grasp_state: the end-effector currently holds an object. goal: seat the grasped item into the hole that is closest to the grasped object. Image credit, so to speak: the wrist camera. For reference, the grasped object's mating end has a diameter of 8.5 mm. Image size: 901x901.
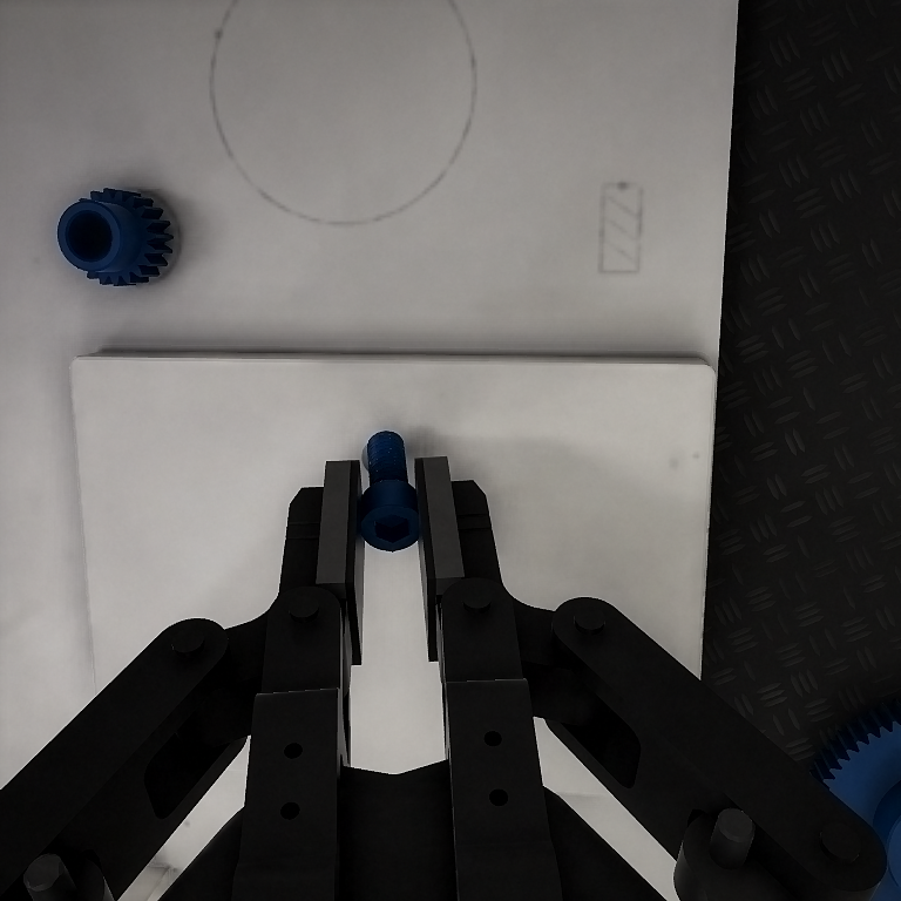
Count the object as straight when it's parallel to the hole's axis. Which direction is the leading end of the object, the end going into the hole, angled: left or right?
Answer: left
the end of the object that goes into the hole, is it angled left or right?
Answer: left
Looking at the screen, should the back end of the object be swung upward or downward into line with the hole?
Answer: upward
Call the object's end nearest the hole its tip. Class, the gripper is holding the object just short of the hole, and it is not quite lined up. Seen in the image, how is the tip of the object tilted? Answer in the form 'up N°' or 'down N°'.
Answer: up 26°
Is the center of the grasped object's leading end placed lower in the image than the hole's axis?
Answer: No
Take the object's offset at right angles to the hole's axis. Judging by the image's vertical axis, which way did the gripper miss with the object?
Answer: Up
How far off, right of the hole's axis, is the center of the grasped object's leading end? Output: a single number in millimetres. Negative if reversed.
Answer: +2.3
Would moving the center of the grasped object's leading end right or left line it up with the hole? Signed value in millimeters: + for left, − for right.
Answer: +2.3
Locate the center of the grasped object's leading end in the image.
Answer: (385, 444)
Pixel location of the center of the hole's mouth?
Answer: (381, 457)
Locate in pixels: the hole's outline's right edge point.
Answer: (400, 458)
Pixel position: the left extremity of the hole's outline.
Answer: (362, 457)
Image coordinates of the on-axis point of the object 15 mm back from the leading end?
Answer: (388, 486)
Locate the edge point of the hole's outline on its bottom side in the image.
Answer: (381, 476)
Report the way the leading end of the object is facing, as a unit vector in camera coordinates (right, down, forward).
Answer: [-0.10, -0.60, 0.80]
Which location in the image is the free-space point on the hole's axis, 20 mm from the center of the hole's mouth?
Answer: (362, 476)
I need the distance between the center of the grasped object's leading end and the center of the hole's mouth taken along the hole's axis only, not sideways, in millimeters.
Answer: 6.6 mm
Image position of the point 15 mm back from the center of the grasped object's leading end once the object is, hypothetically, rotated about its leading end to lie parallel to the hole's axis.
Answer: (371, 457)
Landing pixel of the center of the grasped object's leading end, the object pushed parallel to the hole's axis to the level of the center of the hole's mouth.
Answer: (390, 439)
